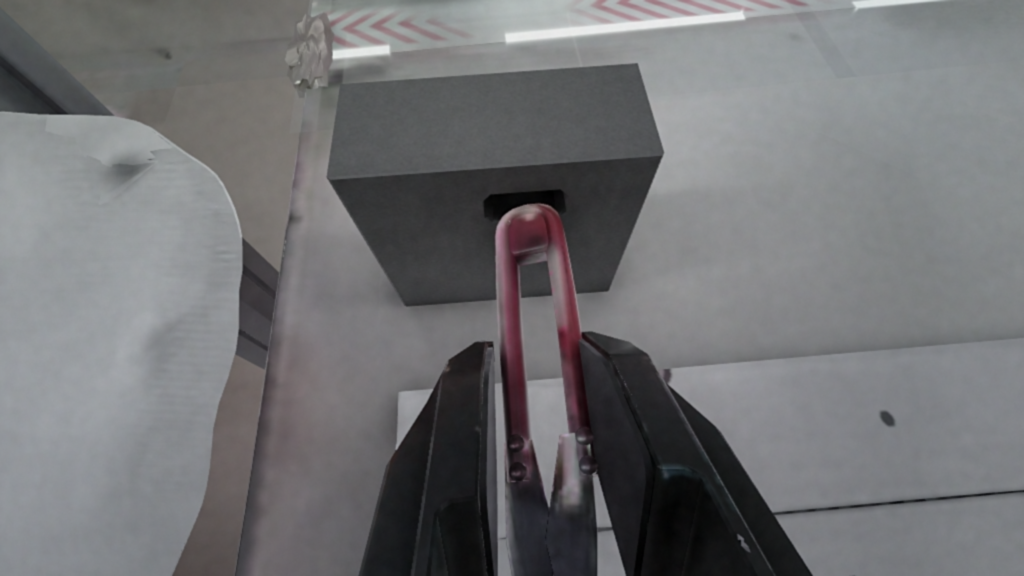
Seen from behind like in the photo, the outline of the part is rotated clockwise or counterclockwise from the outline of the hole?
counterclockwise

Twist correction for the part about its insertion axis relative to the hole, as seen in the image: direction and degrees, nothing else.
clockwise 13.3°

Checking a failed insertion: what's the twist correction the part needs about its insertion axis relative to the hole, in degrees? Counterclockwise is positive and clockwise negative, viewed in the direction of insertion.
-13.3°

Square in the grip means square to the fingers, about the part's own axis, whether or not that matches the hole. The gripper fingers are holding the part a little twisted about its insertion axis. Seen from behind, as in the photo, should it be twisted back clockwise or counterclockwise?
Clockwise

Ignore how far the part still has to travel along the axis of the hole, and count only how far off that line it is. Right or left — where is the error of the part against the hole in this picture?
Right

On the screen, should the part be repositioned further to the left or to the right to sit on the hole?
It should be repositioned further to the left.
